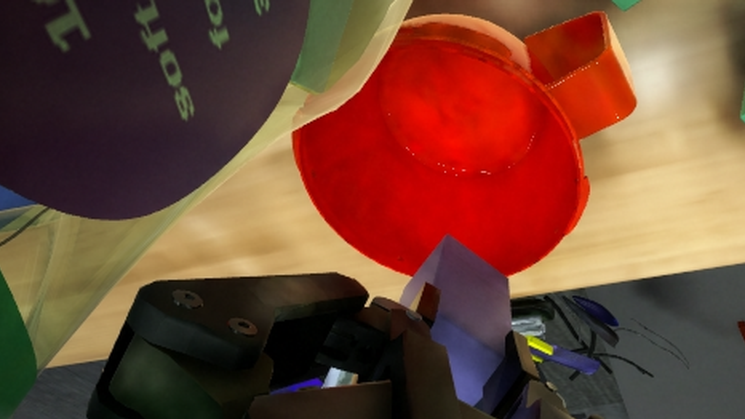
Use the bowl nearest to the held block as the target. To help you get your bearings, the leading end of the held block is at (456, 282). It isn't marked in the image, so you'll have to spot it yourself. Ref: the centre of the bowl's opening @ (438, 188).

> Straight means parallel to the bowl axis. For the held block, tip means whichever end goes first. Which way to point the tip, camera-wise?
Toward the camera.
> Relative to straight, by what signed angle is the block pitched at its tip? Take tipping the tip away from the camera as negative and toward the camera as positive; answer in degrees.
-24°
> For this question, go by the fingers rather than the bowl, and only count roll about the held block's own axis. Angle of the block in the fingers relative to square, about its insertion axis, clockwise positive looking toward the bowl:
+7°
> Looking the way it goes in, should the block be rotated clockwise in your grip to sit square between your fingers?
No
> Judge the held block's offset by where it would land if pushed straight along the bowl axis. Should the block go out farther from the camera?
No
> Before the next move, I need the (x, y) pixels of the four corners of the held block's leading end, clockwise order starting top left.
(447, 232), (510, 277), (464, 329), (403, 287)
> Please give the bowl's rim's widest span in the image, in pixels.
284
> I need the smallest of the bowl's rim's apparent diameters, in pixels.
223
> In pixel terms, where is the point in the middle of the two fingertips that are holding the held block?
(463, 332)
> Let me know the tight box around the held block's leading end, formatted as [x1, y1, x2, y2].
[403, 232, 510, 329]
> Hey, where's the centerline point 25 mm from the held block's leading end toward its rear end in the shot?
(451, 306)
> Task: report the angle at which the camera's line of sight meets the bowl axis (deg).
39
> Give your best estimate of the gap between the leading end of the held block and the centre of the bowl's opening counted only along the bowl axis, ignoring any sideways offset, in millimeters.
32
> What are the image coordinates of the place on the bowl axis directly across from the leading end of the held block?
(425, 232)
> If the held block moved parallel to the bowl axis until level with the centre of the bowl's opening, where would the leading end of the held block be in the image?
(465, 238)
